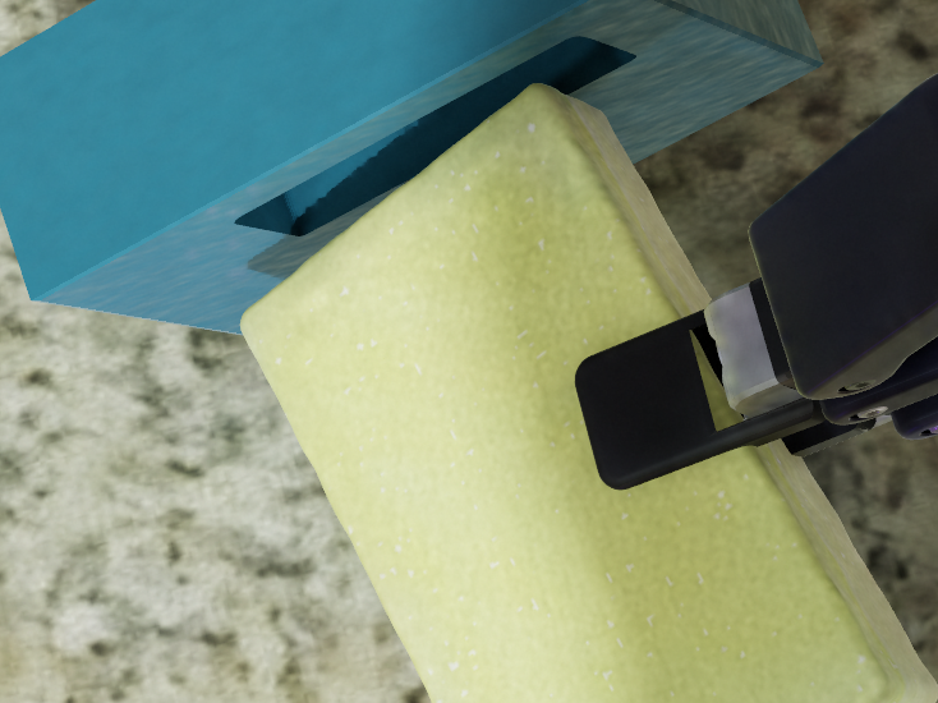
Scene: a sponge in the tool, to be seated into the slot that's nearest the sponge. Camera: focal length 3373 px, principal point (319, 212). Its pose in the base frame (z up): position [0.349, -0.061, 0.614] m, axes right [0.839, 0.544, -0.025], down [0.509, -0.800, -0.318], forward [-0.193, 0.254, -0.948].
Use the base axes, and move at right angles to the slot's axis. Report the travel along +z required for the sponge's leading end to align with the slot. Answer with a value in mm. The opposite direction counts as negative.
8.5
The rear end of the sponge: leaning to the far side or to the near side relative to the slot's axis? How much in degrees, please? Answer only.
Near side, 8.7°
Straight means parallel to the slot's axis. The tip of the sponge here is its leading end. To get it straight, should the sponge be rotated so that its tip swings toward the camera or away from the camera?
Toward the camera
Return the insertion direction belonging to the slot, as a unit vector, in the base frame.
[-0.79, 0.62, 0.00]
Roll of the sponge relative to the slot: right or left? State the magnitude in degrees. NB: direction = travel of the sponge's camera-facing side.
Right, 0.6°
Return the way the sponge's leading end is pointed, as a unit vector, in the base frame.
[-0.84, 0.52, -0.16]
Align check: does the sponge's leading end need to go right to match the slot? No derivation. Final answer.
Yes
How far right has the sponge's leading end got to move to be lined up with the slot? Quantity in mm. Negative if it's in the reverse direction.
6.8
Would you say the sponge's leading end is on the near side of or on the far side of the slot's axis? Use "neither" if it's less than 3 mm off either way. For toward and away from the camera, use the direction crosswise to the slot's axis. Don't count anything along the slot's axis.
Far side
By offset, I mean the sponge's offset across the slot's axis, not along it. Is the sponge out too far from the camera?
Yes
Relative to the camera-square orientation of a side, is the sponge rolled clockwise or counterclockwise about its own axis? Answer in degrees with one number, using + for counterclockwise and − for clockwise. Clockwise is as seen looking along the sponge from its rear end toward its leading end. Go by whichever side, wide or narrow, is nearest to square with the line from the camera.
20.2
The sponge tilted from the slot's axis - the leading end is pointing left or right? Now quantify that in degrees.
Left, 7.6°
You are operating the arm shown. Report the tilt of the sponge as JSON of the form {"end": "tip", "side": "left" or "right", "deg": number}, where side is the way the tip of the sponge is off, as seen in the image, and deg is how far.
{"end": "tip", "side": "left", "deg": 7.6}
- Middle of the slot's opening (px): (432, 140)
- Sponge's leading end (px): (413, 207)
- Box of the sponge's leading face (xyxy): [231, 73, 596, 332]
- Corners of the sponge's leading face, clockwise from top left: (231, 311), (535, 73), (596, 103), (300, 332)
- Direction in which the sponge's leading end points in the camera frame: [-0.42, -0.79, 0.45]
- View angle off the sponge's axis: 64.0°
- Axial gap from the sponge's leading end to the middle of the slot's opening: 7.4 mm
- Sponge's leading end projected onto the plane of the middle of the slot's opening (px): (398, 168)
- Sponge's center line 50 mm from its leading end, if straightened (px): (515, 483)
